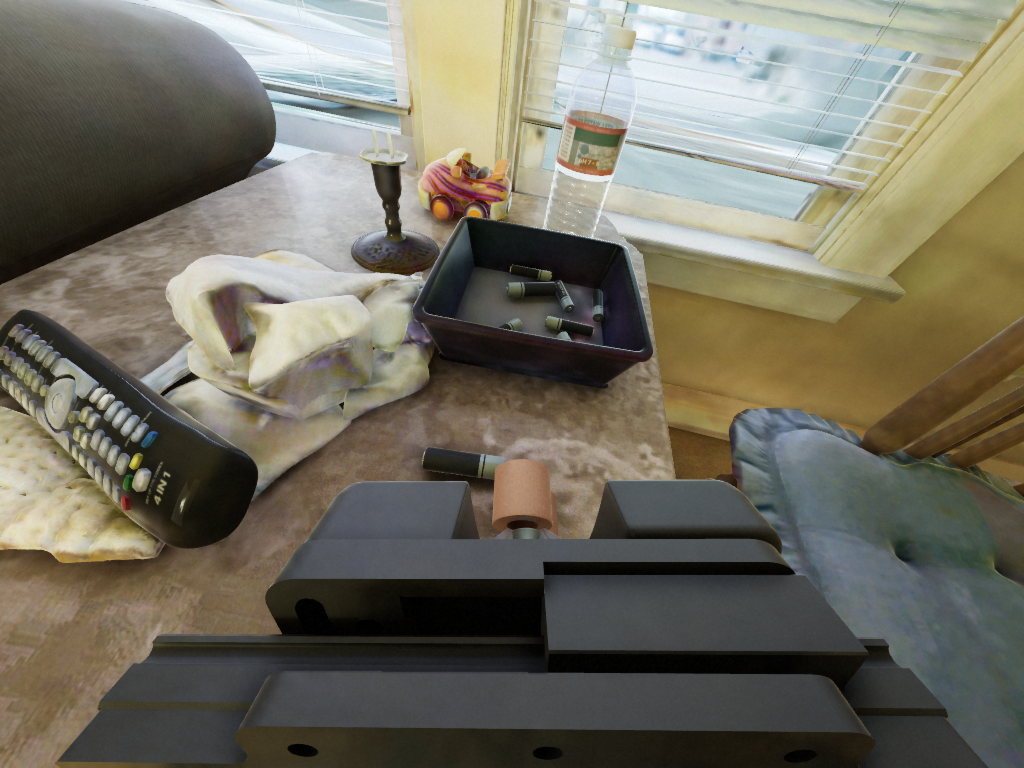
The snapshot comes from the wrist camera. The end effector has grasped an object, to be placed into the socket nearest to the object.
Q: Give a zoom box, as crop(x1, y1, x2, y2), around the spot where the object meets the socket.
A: crop(480, 480, 580, 580)
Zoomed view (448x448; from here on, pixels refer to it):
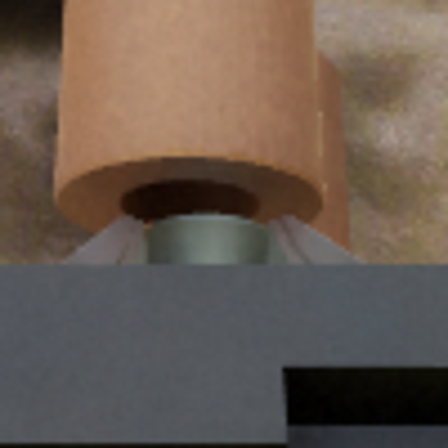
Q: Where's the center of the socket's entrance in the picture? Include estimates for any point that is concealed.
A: x=189, y=204
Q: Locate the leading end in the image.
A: x=206, y=222
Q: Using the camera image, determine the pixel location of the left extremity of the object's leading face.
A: x=141, y=221
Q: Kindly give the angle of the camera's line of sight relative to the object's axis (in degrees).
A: 73
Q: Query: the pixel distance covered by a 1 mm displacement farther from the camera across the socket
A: 3.1
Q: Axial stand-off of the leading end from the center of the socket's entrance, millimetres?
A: 2 mm
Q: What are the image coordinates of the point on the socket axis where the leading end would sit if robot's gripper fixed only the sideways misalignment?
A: x=189, y=228
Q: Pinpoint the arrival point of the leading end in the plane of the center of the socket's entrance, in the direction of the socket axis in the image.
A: x=206, y=199
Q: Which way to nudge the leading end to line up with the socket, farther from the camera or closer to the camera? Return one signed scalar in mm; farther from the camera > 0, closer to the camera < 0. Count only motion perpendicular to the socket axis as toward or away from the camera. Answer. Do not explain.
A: 2
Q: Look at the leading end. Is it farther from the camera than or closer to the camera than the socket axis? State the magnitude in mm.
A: 2 mm closer
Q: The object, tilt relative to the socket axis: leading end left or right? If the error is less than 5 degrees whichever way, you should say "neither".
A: neither
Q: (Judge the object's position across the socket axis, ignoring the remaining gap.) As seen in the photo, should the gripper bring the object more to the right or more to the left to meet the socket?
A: It should bring it more to the left.
